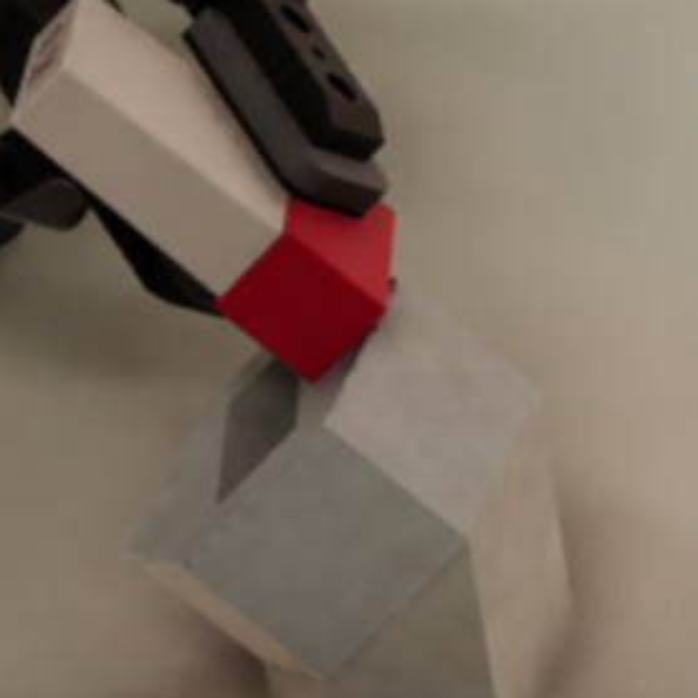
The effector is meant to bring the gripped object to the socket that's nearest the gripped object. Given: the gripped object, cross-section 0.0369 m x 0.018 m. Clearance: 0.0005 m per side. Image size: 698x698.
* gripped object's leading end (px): (356, 298)
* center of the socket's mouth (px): (261, 415)
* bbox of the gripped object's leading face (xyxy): [313, 212, 397, 387]
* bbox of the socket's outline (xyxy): [216, 326, 304, 508]
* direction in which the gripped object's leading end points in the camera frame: [0.74, 0.61, 0.29]
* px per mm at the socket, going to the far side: 1.6
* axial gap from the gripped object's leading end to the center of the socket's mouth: 1 mm
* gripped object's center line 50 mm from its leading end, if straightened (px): (117, 103)

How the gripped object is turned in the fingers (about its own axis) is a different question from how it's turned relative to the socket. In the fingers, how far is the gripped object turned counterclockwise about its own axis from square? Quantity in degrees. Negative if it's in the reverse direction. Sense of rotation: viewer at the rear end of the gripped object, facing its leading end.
-1

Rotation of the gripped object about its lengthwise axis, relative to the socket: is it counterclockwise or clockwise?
clockwise

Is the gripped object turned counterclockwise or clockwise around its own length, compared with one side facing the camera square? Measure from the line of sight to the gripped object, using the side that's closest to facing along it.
clockwise

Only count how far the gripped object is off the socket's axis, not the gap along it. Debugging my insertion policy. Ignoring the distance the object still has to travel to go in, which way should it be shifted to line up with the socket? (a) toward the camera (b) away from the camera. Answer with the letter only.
b

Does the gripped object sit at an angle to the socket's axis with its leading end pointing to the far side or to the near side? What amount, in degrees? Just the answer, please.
0°
